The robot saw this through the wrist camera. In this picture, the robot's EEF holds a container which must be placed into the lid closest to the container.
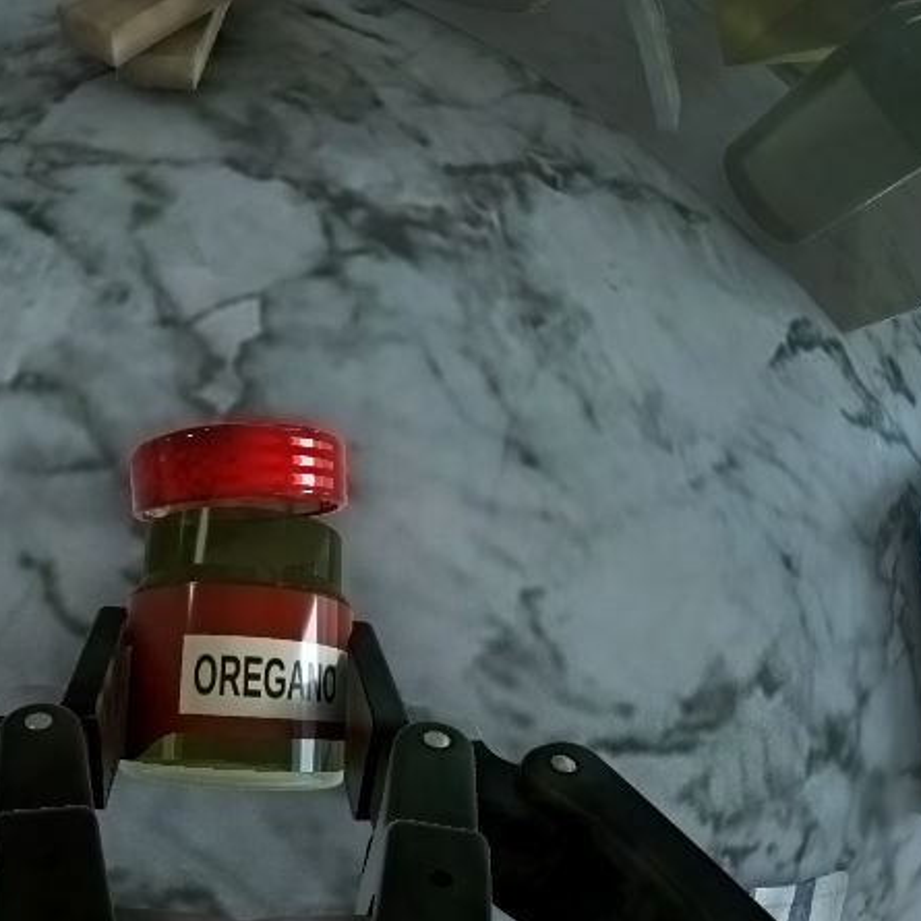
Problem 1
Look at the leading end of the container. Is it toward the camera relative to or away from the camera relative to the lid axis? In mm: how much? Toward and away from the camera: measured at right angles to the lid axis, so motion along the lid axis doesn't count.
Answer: Hard to tell from this view: probably between 5.0 mm toward and 8.0 mm away. A closer look or another angle would help.

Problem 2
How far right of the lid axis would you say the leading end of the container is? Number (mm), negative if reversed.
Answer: 0.4

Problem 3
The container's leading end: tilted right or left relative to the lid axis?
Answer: right

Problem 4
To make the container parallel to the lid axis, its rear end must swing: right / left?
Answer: right

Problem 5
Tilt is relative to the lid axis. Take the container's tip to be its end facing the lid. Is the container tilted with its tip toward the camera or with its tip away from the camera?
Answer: It's tilted 13° with its tip away from the camera.

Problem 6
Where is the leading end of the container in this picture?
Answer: (243, 540)

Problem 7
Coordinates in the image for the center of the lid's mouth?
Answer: (240, 512)

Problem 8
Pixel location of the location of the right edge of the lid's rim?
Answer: (338, 507)

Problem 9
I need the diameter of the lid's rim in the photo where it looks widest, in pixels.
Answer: 199

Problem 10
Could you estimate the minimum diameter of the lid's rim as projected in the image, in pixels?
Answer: 27

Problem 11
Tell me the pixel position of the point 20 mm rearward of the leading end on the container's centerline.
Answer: (239, 637)

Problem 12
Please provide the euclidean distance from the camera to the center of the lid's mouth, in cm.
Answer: 13.3 cm

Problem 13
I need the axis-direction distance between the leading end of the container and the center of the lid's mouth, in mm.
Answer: 5.8

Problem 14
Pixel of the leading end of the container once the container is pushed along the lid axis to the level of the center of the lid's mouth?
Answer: (242, 512)

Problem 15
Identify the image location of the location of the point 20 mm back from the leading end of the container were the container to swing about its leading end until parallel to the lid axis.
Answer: (249, 638)
